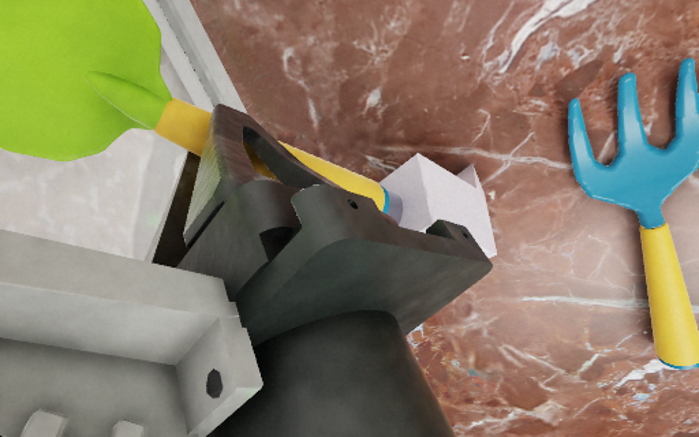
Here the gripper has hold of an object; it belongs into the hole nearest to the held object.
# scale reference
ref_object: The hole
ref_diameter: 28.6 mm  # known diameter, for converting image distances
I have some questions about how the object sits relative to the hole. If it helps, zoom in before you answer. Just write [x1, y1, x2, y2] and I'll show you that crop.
[230, 80, 470, 320]
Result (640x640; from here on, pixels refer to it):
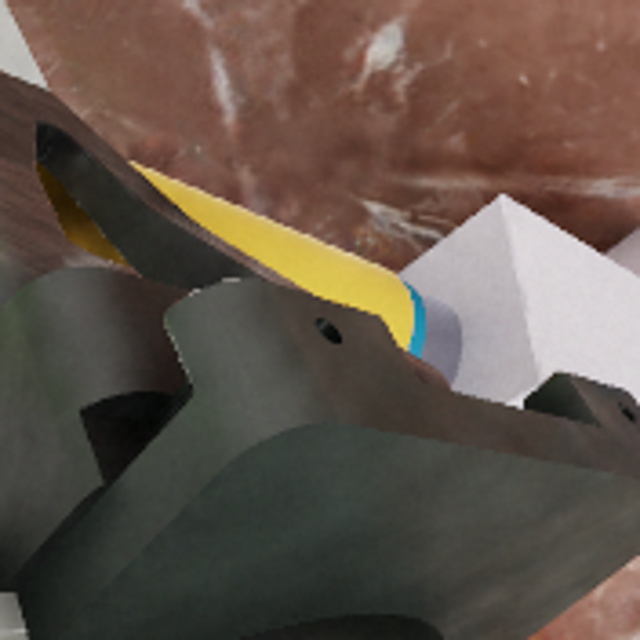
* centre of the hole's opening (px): (408, 364)
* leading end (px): (379, 349)
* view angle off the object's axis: 52.8°
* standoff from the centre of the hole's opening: 11 mm
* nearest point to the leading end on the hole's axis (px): (367, 346)
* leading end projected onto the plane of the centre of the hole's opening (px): (420, 367)
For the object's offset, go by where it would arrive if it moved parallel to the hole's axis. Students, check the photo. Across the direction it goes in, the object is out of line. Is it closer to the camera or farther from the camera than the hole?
Closer
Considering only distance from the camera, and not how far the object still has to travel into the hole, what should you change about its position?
Move it farther from the camera
